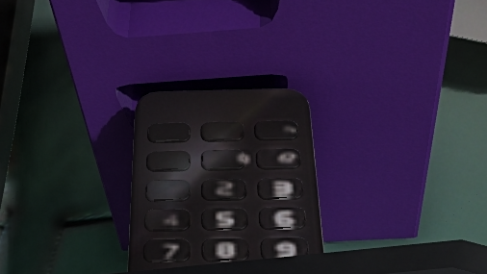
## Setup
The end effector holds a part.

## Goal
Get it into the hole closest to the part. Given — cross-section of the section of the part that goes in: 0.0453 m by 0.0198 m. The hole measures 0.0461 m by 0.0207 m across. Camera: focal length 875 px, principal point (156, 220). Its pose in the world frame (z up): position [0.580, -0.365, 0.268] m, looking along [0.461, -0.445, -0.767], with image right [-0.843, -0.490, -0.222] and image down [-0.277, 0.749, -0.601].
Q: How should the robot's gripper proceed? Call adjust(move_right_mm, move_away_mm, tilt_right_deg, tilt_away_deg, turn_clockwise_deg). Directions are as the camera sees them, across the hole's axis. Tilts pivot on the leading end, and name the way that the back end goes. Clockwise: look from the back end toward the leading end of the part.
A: adjust(-4.9, 2.2, -1, -4, -5)

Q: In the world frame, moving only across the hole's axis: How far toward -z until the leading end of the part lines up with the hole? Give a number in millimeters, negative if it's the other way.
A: 1

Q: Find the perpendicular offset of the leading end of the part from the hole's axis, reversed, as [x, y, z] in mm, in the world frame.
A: [4.6, 2.4, -1.3]

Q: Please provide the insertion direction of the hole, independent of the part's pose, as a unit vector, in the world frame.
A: [0.46, -0.89, 0.00]

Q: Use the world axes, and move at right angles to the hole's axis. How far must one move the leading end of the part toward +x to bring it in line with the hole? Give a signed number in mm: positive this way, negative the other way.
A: 5

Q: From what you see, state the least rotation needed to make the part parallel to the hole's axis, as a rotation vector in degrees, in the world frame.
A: [4, 2, 0]

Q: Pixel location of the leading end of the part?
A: (221, 110)

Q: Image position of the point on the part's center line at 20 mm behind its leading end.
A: (222, 169)

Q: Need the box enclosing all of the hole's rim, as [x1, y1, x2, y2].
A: [116, 74, 287, 136]

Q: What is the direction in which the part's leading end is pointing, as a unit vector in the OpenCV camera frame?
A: [0.02, -0.84, 0.55]

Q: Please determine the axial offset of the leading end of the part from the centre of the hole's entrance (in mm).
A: 3

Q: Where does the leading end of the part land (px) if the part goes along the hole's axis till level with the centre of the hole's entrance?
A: (221, 101)
